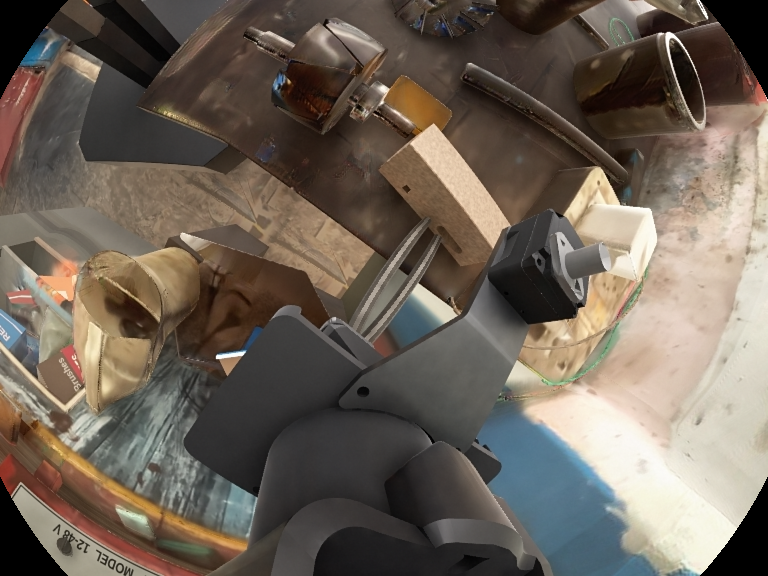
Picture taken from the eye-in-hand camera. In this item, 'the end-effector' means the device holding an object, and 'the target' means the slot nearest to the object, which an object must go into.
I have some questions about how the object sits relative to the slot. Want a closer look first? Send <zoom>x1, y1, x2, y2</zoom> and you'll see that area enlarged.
<zoom>310, 170, 490, 350</zoom>
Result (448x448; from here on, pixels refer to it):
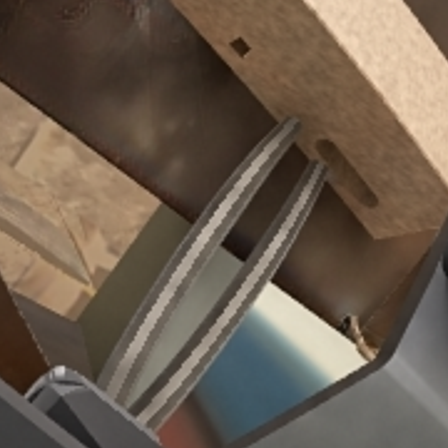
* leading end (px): [306, 145]
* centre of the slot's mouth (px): [347, 174]
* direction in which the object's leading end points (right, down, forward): [0.52, -0.74, 0.43]
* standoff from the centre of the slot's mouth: 2.5 mm
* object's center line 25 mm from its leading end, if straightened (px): [268, 196]

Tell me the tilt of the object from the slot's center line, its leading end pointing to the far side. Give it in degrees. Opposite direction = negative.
+2

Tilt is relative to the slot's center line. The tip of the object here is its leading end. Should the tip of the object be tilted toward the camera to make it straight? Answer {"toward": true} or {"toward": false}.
{"toward": true}

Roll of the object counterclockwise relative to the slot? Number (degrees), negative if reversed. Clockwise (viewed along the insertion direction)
-12

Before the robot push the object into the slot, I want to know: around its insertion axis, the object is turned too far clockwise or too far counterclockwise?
Too far clockwise

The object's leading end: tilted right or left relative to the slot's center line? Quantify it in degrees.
1° left

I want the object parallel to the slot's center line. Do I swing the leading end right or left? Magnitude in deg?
1° right
